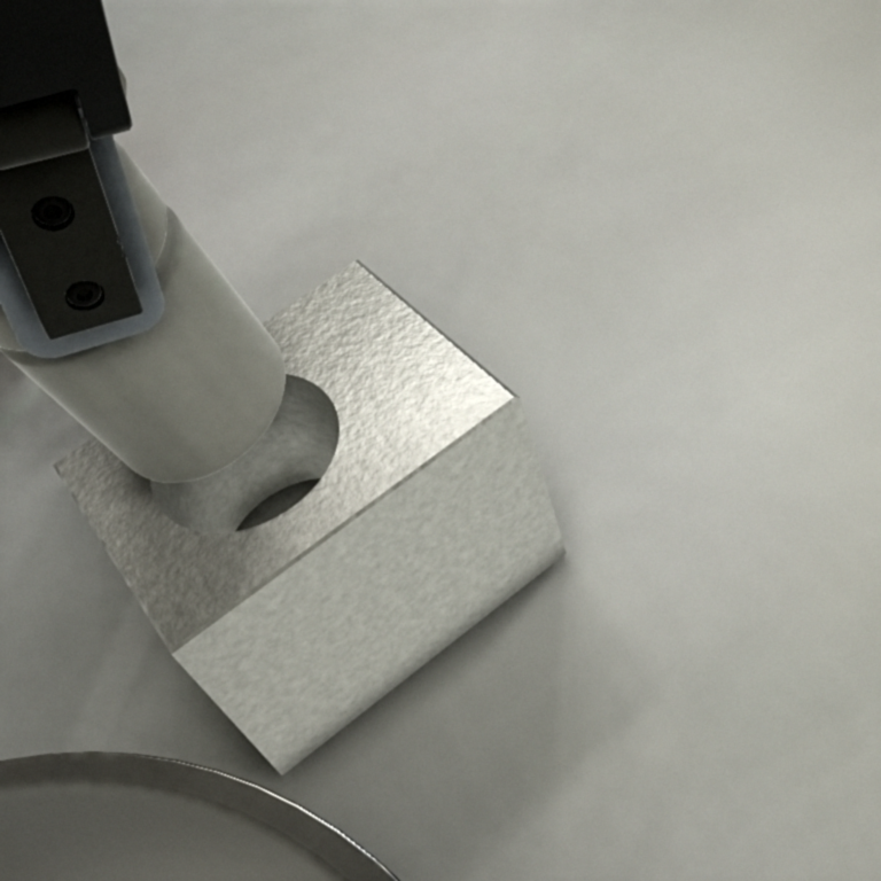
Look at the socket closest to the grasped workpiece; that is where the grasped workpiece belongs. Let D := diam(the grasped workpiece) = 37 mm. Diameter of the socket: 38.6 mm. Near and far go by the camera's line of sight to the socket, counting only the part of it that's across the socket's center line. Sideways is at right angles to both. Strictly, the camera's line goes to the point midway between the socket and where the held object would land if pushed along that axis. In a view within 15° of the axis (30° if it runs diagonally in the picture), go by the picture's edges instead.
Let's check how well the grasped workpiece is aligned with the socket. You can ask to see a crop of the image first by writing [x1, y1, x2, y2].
[0, 190, 490, 680]
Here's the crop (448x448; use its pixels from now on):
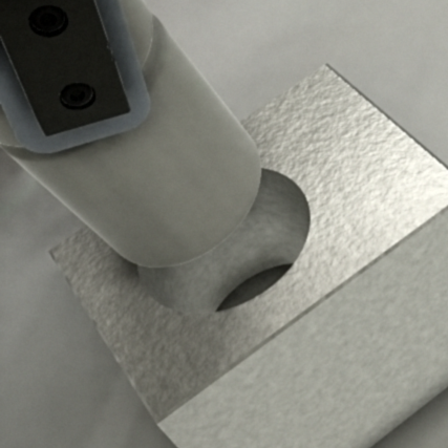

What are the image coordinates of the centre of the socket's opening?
[223, 236]

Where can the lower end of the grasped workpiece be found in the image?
[188, 198]

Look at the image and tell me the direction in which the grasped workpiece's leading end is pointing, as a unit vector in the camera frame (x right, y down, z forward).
[0.36, 0.53, 0.77]

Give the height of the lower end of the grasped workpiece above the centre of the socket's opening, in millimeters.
4.1 mm

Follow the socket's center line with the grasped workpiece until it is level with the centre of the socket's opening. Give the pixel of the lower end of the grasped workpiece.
[196, 209]

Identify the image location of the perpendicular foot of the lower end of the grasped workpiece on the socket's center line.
[215, 224]

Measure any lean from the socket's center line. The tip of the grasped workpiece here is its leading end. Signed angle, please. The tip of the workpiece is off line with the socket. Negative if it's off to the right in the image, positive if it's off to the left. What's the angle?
-7.9°

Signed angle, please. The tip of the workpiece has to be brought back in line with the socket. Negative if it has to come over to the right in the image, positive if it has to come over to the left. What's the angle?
7.9°

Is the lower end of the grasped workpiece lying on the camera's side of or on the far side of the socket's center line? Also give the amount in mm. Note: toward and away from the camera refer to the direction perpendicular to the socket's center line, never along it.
far side, 11.2 mm
